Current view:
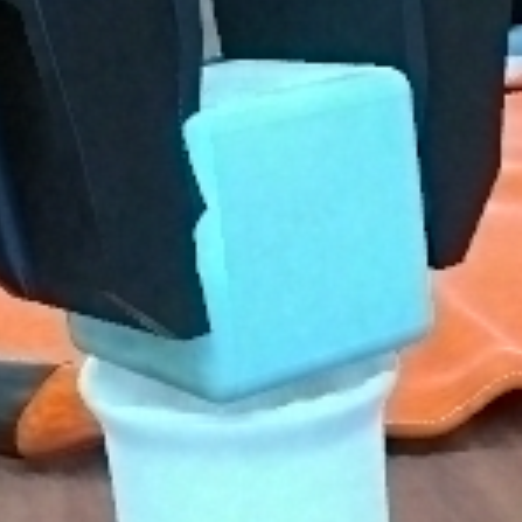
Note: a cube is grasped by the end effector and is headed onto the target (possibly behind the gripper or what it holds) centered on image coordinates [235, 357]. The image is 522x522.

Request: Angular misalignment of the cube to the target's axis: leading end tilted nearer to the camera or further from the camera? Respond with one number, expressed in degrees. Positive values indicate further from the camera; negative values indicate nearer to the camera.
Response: -1
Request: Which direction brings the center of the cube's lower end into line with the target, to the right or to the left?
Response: Left
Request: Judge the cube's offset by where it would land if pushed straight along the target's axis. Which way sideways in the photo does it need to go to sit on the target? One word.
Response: left
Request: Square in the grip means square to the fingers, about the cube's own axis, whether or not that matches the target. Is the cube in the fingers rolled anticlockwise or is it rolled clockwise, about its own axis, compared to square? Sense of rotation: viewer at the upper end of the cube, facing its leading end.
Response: Clockwise
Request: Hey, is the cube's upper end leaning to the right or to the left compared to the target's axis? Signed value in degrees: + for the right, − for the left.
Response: 0
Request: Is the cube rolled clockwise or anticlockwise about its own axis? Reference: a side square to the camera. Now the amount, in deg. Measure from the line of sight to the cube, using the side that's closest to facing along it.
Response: 35° anticlockwise
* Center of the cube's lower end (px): (247, 348)
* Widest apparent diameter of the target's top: 322 px
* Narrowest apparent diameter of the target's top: 103 px
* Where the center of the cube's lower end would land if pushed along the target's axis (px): (248, 361)
